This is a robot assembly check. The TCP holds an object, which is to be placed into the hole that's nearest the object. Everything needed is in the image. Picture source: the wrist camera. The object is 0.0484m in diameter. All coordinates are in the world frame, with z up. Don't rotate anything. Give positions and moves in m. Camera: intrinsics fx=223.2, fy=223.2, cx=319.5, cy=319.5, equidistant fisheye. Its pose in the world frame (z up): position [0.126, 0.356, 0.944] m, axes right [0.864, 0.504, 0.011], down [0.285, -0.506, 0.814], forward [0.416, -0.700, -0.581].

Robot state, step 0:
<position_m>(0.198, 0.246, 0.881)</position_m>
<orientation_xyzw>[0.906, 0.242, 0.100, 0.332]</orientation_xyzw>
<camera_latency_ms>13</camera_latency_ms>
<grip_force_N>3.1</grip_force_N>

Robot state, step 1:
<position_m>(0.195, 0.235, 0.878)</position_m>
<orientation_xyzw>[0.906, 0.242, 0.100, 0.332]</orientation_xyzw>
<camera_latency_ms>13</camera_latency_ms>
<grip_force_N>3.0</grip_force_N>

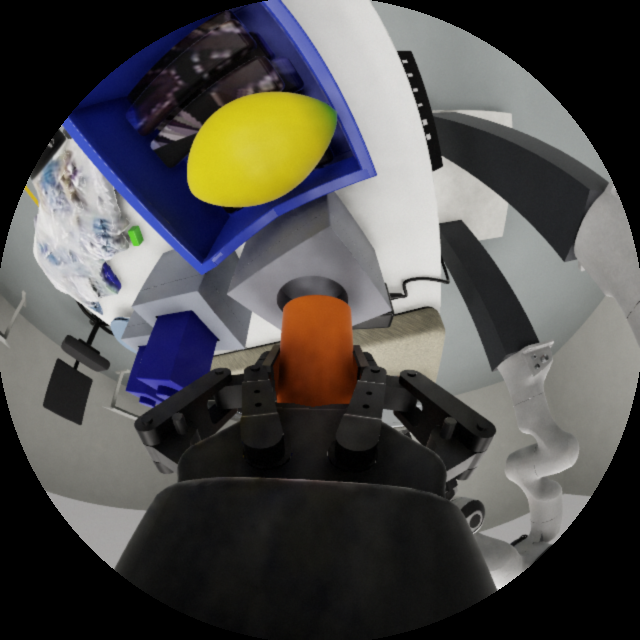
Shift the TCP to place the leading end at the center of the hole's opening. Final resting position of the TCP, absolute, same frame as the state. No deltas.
(0.192, 0.233, 0.869)
